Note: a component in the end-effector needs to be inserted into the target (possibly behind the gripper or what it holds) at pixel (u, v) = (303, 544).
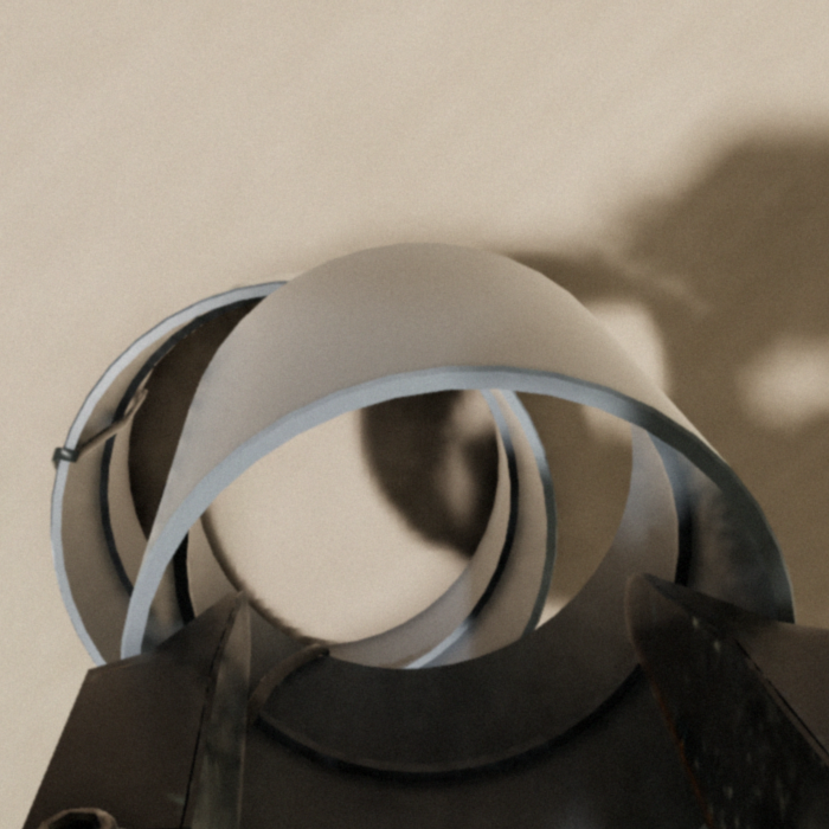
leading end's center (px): (411, 482)
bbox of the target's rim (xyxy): [63, 292, 546, 763]
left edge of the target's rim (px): (60, 544)
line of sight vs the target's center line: 15.2 degrees
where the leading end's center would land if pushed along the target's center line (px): (402, 453)
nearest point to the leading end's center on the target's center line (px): (299, 584)
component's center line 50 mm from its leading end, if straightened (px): (437, 577)
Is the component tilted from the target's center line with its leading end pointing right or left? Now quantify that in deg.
left, 1.3 degrees
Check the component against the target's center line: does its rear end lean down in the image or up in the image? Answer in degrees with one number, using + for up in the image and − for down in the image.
-9.9
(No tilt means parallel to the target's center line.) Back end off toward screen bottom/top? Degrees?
Toward screen bottom, 9.9°
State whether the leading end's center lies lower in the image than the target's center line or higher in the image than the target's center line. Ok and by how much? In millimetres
higher, 16.2 mm
